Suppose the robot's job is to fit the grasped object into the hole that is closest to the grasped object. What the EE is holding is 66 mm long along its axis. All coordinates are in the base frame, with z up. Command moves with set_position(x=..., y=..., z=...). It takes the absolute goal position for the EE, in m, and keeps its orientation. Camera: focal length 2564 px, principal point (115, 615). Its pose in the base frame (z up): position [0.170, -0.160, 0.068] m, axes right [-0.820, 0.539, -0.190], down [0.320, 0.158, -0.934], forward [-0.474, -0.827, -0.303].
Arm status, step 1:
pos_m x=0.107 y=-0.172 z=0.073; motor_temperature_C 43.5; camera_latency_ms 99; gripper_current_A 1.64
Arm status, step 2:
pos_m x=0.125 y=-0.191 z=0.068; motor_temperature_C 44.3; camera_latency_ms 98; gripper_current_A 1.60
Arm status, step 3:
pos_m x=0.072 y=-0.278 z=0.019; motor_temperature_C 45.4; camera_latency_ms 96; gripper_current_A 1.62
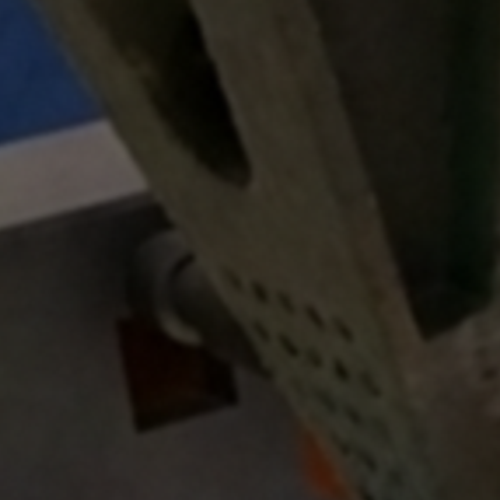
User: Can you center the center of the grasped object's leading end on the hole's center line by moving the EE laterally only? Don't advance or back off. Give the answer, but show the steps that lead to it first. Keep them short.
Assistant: Now at x=0.072 y=-0.278 z=0.019
Move by x=0.000 y=0.000 z=-0.007
x: 0.072 + 0.000 = 0.072
y: -0.278 + 0.000 = -0.278
z: 0.019 - 0.007 = 0.012
So: set_position(x=0.072, y=-0.278, z=0.012)

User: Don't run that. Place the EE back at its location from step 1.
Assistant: set_position(x=0.107, y=-0.172, z=0.073)
